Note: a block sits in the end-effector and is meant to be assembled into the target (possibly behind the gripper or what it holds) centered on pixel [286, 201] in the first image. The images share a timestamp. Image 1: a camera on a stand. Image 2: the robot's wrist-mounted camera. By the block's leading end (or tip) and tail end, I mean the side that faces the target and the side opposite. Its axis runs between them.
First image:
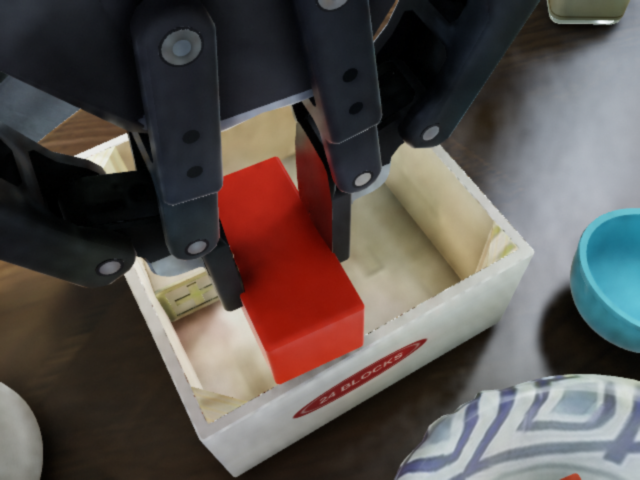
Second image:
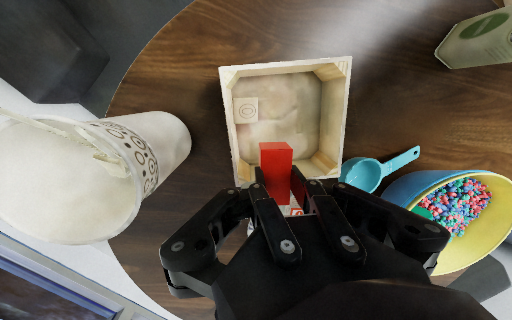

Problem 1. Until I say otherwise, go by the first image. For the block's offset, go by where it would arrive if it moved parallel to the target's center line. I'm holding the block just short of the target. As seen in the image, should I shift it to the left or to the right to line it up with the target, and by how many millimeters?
To the right, 7.1 mm
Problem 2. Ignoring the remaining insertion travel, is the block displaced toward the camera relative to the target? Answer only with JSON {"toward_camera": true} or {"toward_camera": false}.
{"toward_camera": true}
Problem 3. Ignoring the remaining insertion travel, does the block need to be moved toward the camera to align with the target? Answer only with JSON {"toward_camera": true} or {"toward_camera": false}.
{"toward_camera": false}
